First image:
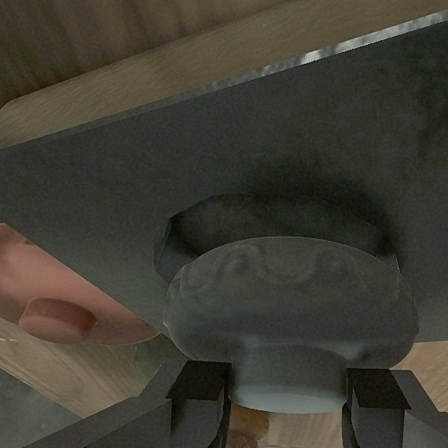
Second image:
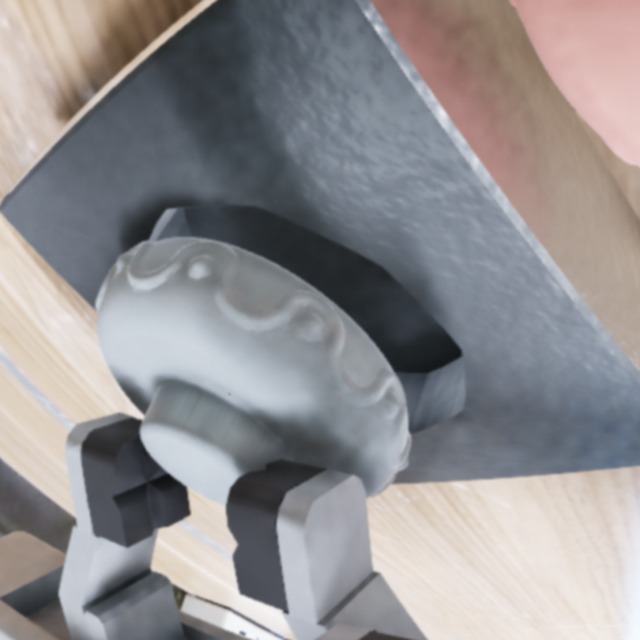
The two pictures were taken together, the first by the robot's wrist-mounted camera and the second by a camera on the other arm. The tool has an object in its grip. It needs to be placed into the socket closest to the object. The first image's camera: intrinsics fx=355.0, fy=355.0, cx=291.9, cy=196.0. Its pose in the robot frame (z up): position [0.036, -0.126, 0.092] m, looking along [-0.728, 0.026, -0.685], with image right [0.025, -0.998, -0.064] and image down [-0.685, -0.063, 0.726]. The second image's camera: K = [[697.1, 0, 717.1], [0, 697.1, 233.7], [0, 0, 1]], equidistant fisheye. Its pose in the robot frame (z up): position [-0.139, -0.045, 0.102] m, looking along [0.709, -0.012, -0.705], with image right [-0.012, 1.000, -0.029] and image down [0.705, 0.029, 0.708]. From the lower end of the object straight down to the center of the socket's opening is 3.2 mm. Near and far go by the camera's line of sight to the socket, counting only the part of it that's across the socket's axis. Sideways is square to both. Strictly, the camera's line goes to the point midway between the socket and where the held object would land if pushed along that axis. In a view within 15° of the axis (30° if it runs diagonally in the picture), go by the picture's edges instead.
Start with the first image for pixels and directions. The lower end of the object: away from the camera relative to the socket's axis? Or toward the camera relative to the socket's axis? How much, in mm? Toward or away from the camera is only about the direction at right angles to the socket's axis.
away, 0.5 mm

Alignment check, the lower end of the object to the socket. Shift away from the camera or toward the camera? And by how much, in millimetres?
toward, 0.5 mm

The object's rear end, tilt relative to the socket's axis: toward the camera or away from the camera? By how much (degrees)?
away, 4 degrees

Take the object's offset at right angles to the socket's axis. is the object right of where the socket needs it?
yes
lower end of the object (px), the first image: [292, 289]
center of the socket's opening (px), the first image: [275, 275]
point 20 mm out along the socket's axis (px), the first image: [266, 351]
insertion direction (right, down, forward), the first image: [0.06, -0.73, 0.68]
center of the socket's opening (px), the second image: [296, 339]
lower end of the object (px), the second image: [266, 348]
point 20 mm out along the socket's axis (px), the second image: [255, 435]
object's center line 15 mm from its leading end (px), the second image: [231, 416]
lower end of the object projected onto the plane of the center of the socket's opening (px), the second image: [273, 334]
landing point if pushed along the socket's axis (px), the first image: [293, 278]

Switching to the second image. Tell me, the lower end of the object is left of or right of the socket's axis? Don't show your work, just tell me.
left
